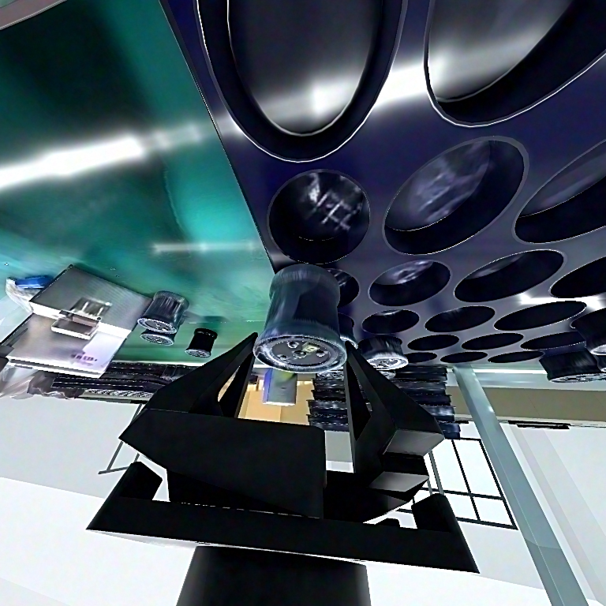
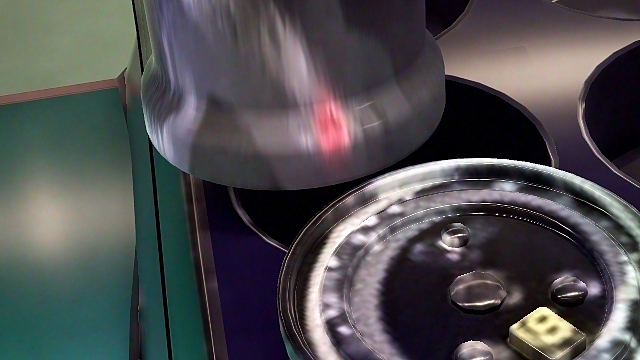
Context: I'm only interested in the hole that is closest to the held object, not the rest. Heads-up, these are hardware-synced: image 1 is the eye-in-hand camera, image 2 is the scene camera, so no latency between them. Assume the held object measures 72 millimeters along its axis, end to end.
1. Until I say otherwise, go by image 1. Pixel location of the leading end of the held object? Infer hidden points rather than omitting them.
[304, 290]

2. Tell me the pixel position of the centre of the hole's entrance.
[324, 292]

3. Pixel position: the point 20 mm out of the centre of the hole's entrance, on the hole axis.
[325, 307]

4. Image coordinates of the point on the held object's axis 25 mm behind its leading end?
[303, 309]

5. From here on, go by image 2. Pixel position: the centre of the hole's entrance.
[391, 163]

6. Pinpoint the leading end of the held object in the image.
[295, 110]

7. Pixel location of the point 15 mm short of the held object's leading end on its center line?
[290, 54]

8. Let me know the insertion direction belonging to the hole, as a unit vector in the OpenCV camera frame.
[0.06, 0.78, 0.62]

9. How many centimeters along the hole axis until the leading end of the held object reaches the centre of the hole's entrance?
0.83 cm

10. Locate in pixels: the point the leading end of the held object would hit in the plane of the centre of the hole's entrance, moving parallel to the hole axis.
[298, 137]

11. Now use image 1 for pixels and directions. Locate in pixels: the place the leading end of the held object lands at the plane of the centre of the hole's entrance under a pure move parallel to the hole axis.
[305, 284]

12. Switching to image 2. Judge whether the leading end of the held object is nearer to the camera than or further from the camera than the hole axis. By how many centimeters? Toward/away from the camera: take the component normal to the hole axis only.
further, 1.24 cm

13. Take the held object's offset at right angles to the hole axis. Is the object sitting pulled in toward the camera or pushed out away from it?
Pushed out away from the camera, 12.4 mm.

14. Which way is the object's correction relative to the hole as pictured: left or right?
Right

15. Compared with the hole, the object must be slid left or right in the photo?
Right

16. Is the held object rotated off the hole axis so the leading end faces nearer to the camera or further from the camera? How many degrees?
nearer, 5.3 deg

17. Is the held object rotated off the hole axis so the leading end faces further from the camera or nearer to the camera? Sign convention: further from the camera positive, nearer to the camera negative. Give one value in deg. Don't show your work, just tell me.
-5.3
